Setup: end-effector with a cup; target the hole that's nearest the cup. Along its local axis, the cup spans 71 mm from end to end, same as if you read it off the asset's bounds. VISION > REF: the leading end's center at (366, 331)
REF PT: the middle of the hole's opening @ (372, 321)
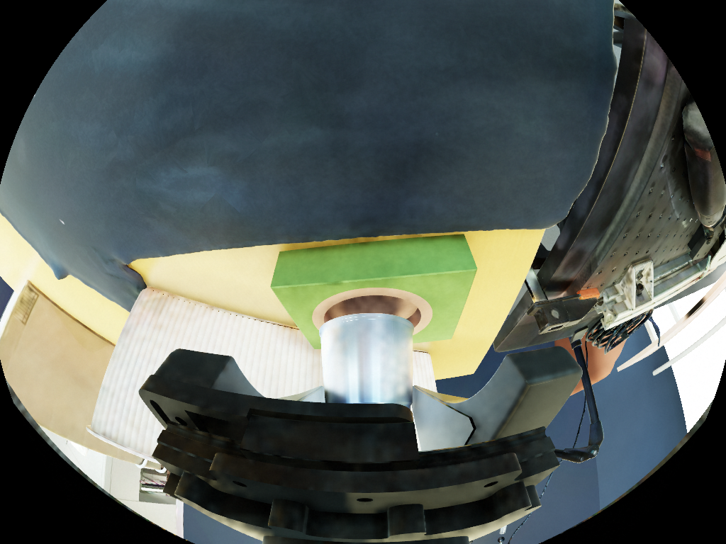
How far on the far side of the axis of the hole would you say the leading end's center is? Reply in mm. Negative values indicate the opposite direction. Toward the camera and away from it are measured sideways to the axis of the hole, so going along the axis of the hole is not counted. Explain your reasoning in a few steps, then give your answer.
Leading end at (366, 331), hole at (372, 321)
Gap along the axis ≈ 10.2 mm
Pushed straight in, it lands at (366, 319)
Its miss has a component of 2.3 px closer to the camera
Scale that way ≈ 0.66 px/mm
Offset = 2.3 / 0.66 = 3.5 mm
So: -3.5
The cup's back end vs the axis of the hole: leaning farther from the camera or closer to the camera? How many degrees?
Farther, 5°
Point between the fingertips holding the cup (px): (366, 391)
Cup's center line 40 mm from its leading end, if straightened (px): (367, 387)
